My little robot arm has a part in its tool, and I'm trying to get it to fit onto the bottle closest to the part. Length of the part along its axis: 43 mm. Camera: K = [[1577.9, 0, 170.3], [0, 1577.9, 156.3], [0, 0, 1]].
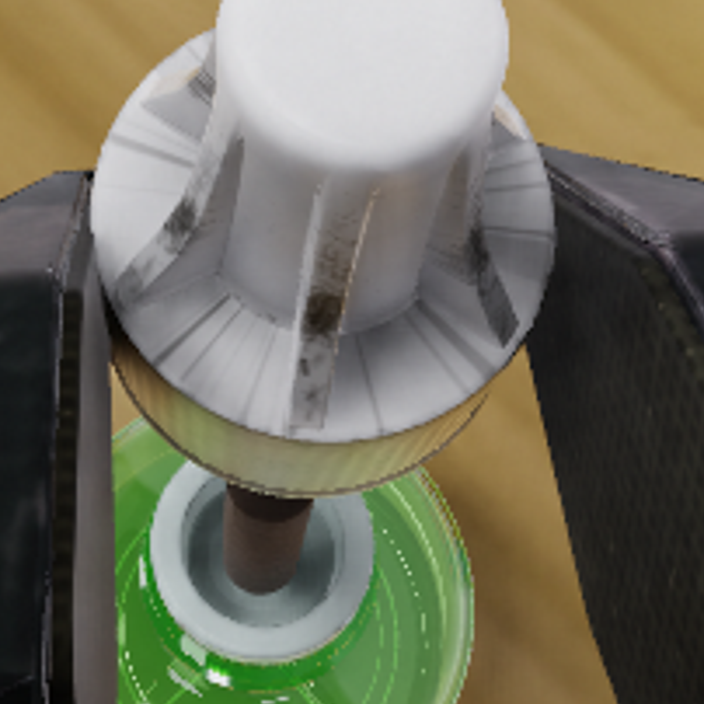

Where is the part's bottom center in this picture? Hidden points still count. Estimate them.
x=303, y=292

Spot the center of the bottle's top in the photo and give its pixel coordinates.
x=272, y=475

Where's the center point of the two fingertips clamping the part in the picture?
x=298, y=187

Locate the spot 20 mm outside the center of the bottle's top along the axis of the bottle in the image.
x=283, y=398

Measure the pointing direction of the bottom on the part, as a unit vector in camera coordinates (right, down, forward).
[0.01, 0.36, 0.93]

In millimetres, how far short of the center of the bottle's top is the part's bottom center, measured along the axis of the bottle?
Unclear when looking along the axis: about 7 to 20 mm. A side view would help.

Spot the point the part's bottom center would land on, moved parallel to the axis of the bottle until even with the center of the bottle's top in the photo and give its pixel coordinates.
x=293, y=357

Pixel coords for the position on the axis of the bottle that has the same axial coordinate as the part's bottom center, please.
x=279, y=422

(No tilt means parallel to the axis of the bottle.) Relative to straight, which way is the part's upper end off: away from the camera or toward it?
Its upper end is off toward the camera.

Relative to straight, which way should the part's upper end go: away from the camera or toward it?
Its upper end should go away from the camera.

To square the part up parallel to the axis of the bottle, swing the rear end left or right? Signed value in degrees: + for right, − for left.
-1

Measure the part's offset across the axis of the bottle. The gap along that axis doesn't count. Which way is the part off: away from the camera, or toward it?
away

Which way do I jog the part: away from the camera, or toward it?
toward

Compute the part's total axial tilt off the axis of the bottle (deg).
4°
